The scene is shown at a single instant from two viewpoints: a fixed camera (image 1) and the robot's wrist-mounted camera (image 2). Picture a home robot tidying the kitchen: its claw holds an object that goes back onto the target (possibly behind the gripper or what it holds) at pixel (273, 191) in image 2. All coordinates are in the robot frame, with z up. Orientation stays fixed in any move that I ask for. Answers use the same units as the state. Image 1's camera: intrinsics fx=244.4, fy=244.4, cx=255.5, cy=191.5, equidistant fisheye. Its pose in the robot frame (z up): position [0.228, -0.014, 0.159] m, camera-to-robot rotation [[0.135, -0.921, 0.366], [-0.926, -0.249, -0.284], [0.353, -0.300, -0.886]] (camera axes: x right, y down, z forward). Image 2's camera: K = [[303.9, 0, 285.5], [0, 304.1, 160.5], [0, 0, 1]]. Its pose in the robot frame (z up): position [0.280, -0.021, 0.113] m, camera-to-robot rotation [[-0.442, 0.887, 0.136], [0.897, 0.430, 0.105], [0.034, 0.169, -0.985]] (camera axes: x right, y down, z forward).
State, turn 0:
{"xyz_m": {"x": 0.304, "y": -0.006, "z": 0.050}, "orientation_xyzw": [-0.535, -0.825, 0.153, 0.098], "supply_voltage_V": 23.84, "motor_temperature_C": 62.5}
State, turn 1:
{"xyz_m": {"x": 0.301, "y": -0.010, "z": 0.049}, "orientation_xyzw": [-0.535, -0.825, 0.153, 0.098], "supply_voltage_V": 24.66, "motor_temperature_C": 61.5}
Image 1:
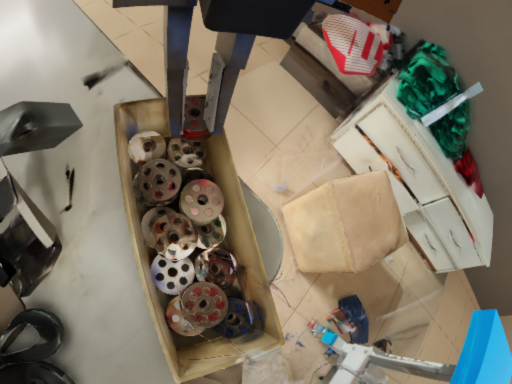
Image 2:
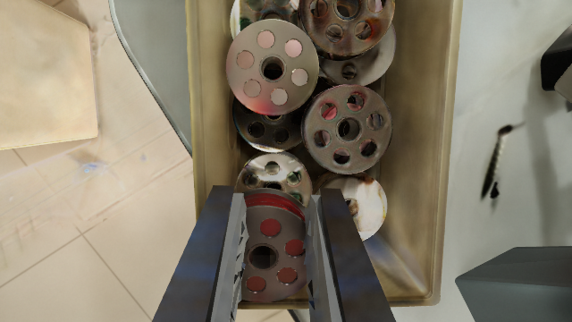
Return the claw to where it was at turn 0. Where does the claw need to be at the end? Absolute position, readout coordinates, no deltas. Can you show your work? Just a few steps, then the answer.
Now at {"x": 0.301, "y": -0.010, "z": 0.049}
Move by {"x": 0.003, "y": 0.004, "z": 0.001}
x: 0.301 + 0.003 = 0.304
y: -0.010 + 0.004 = -0.006
z: 0.049 + 0.001 = 0.050
Answer: {"x": 0.304, "y": -0.006, "z": 0.050}
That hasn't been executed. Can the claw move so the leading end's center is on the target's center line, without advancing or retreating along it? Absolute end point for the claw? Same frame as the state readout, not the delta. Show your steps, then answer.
Now at {"x": 0.301, "y": -0.010, "z": 0.049}
Move by {"x": -0.006, "y": 0.000, "z": 0.000}
x: 0.301 - 0.006 = 0.295
y: -0.010 + 0.000 = -0.010
z: 0.049 + 0.000 = 0.049
Answer: {"x": 0.295, "y": -0.010, "z": 0.049}
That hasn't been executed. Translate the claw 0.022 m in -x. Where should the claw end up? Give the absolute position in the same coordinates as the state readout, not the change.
{"x": 0.279, "y": -0.010, "z": 0.049}
